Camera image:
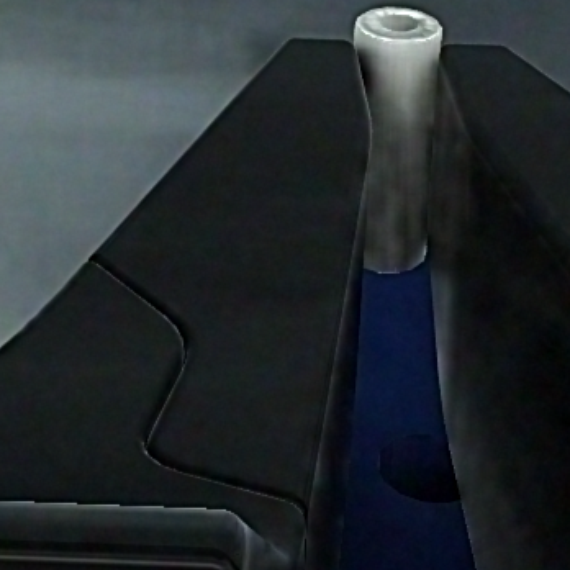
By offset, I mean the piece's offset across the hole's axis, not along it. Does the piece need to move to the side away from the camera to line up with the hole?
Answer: Yes

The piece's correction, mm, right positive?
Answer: 3.7 mm
